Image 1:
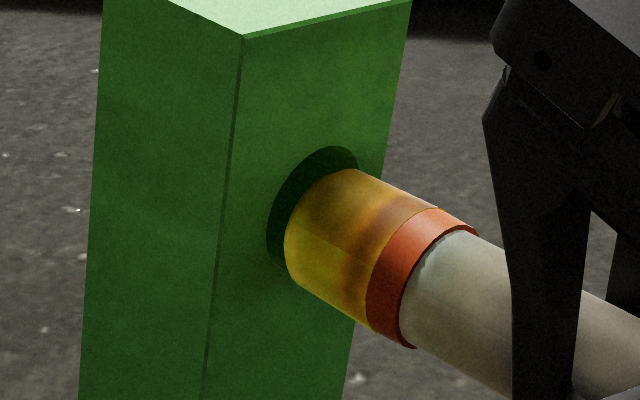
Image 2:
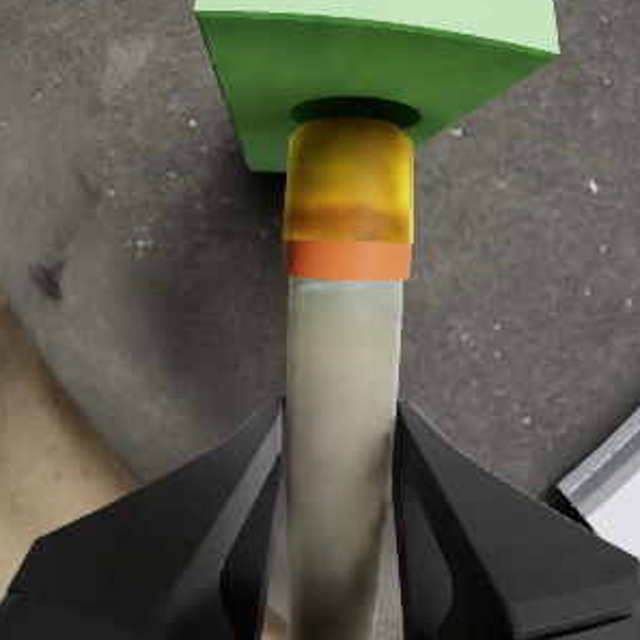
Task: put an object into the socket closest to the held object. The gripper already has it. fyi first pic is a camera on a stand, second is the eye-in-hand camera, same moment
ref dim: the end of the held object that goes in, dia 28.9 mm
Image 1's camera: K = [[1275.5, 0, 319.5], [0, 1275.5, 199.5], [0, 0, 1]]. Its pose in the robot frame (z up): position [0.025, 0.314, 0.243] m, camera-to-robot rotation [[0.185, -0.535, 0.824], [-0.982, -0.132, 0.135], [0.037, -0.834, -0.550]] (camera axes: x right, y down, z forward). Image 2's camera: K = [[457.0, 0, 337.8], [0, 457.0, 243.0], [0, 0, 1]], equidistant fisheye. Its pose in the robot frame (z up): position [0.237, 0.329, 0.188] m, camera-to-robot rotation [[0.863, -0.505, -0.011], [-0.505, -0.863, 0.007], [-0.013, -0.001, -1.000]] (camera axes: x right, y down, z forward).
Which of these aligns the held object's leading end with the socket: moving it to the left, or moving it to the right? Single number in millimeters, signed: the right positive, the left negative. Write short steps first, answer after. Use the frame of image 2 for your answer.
Leading end at [351, 131], socket at [355, 116]
Gap along the axis ≈ 2.9 mm
Pushed straight in, it lands at [351, 119]
Its miss has a component of 3.6 px to the left
Scale that way ≈ 4.38 px/mm
Offset = 3.6 / 4.38 = 0.8 mm
Answer: 0.8
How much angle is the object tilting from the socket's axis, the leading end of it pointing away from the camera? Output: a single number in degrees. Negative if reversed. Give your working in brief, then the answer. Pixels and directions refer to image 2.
If it were straight, the object would be seen about 76° from end-on
It's seen about 75° from end-on
Its back end leans 76 - 75 = 1° nearer to the camera, so its leading end points further from the camera
Answer: 1
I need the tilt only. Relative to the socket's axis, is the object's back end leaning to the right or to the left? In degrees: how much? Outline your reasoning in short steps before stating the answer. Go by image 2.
Leading end at [351, 131]
50 mm back along its center line: [343, 350]
If it were straight, that would be at [344, 349]
The difference has a component of 0.7 px to the left
At about 4.39 px/mm, that's 0.7 / 4.39 = 0.2 mm
Its back end leans asin(0.2 / 50) = 0° that way
Answer: 0°
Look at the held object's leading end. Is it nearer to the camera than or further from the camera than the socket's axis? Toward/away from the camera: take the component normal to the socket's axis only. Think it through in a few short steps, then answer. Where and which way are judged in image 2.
Image 2: leading end at [351, 131], socket at [355, 116]
Image 1: leading end at [321, 223], socket at [314, 209]
Let g be the gap along the axis, d the offset away from image 2's camera, and s the offset to the right in image 2
s ≈ -0.8 mm
In image 2 it looks 3.3 mm out along the axis: 0.96 g + 0.27 d = 3.3
In image 1 it looks 1.9 mm across the axis (down is positive): 0.74 d - 0.68 s = 1.9
Solving: g = 2.9 mm, d = 1.8 mm
Answer: Further
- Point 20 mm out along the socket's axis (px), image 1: [383, 247]
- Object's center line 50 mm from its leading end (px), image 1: [507, 324]
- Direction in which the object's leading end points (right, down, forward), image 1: [-0.73, -0.39, 0.56]
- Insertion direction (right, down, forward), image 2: [0.03, -1.00, 0.00]
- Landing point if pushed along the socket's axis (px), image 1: [311, 217]
